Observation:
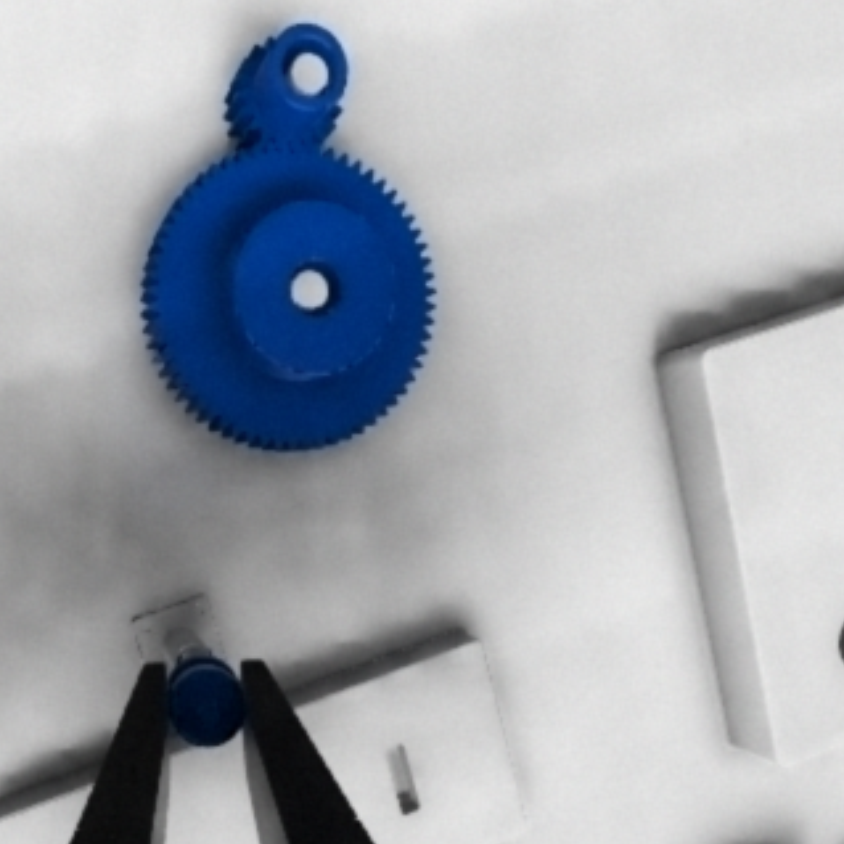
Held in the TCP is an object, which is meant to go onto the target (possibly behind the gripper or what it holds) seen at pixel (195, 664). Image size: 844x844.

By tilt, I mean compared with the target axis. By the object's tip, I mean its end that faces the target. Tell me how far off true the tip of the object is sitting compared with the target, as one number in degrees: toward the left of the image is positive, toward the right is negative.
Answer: -9.1°
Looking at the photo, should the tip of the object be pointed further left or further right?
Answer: It should be pointed further left.
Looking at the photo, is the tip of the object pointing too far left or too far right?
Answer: It's pointing too far right.
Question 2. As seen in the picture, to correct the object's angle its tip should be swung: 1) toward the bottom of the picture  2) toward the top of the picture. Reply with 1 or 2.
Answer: 2
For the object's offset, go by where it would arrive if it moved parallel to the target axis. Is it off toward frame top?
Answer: No
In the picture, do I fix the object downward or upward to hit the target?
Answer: Fix it upward in the picture.
